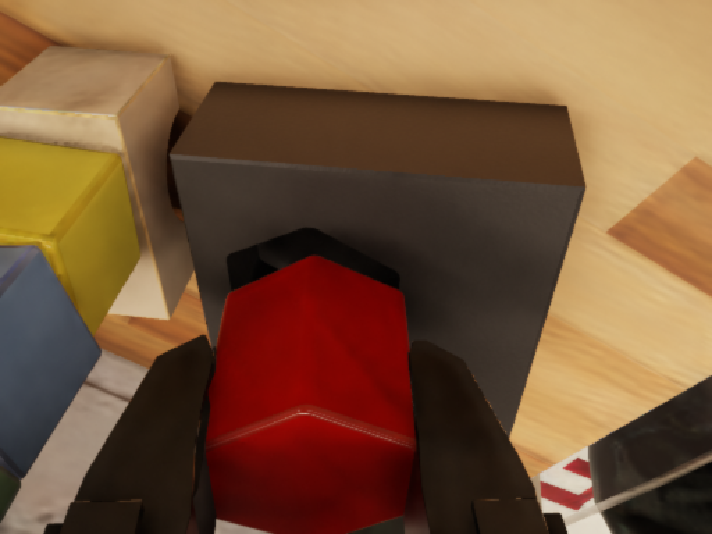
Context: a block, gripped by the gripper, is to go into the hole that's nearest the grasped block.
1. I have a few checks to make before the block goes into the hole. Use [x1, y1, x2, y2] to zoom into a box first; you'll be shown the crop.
[120, 104, 550, 534]
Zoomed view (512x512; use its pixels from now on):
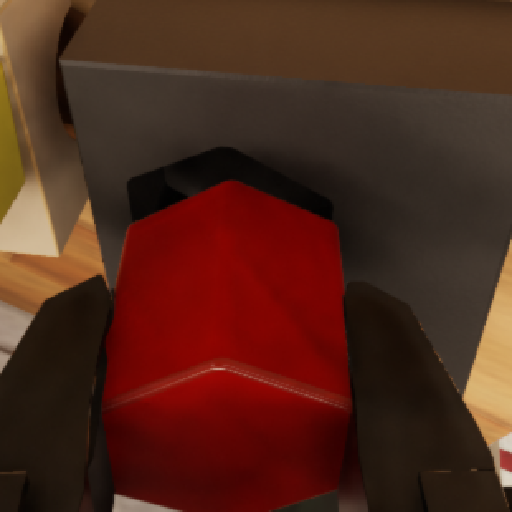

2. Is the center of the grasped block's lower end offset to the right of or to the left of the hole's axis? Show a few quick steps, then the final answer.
Leading end at (234, 265), hole at (230, 233)
Gap along the axis ≈ 9.0 mm
Pushed straight in, it lands at (242, 231)
Its miss has a component of 11.1 px to the right
Scale that way ≈ 5.07 px/mm
Offset = 11.1 / 5.07 = 2.2 mm
Final answer: right

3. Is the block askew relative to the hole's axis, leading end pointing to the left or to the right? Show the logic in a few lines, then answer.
Leading end at (234, 265)
30 mm back along its center line: (234, 400)
If it were straight, that would be at (202, 404)
The difference has a component of 30.0 px to the right
At about 6.31 px/mm, that's 30.0 / 6.31 = 4.8 mm
Its tail end leans asin(4.8 / 30) = 9° that way, so its leading end points to the left
Final answer: left

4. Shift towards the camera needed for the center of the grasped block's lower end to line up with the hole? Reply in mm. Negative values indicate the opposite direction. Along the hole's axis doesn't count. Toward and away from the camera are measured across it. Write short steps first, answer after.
Leading end at (234, 265), hole at (230, 233)
Gap along the axis ≈ 9.0 mm
Pushed straight in, it lands at (242, 231)
Its miss has a component of 4.1 px nearer to the camera
Scale that way ≈ 3.52 px/mm
Offset = 4.1 / 3.52 = 1.2 mm
Final answer: -1.2

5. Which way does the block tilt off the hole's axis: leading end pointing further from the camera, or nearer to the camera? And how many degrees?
further, 5 degrees

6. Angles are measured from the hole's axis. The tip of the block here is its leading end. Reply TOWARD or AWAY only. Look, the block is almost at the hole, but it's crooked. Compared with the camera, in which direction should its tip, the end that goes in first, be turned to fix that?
TOWARD

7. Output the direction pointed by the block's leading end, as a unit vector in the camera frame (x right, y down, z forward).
[-0.05, -0.64, 0.77]

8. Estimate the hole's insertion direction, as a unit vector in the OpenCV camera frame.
[0.13, -0.67, 0.73]

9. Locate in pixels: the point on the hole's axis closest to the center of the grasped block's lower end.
(222, 266)

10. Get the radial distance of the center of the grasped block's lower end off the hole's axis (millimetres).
2.5 mm
